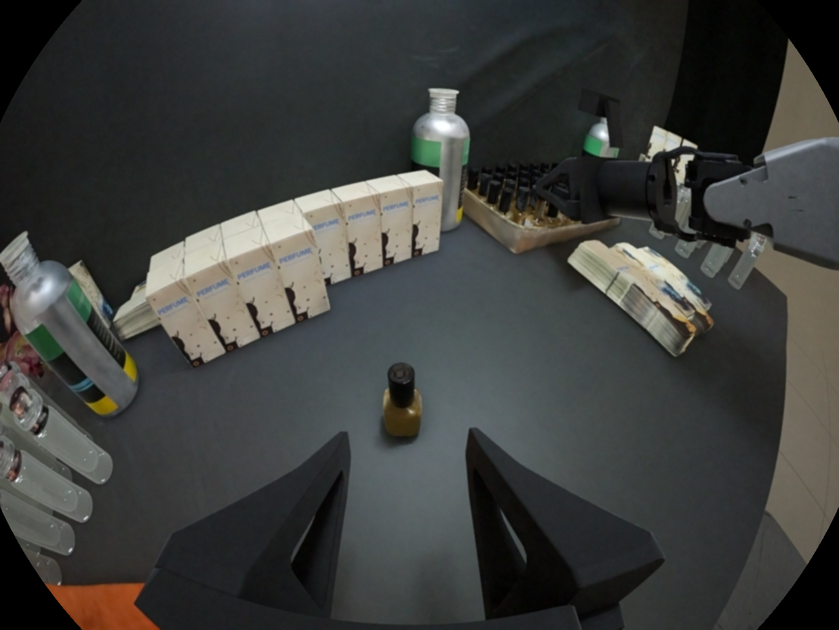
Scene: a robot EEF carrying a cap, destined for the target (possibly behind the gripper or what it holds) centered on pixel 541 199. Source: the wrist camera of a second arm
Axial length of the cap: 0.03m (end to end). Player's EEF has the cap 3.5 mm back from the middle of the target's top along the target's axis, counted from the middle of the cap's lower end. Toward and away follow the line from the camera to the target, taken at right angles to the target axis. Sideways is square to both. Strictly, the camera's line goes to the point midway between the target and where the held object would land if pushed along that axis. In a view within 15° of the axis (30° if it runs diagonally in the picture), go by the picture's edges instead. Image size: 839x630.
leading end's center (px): (541, 196)
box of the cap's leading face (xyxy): [535, 192, 546, 199]
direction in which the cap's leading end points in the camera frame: [-0.10, 0.60, 0.79]
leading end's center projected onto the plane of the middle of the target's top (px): (540, 198)
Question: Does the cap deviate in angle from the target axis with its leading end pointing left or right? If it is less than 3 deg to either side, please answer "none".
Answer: left
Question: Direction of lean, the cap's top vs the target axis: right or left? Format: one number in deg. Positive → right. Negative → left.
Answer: 7
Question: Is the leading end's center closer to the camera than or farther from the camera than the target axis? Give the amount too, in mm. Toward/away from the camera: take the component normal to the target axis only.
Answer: Can't tell exactly from this view: somewhere between 3.0 mm closer and 12.0 mm farther. A closer look or another angle would help.
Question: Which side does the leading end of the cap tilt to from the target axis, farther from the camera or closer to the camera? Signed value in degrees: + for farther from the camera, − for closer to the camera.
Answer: 5
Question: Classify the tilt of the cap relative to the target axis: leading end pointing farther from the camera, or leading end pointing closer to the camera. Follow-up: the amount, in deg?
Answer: 5 deg farther
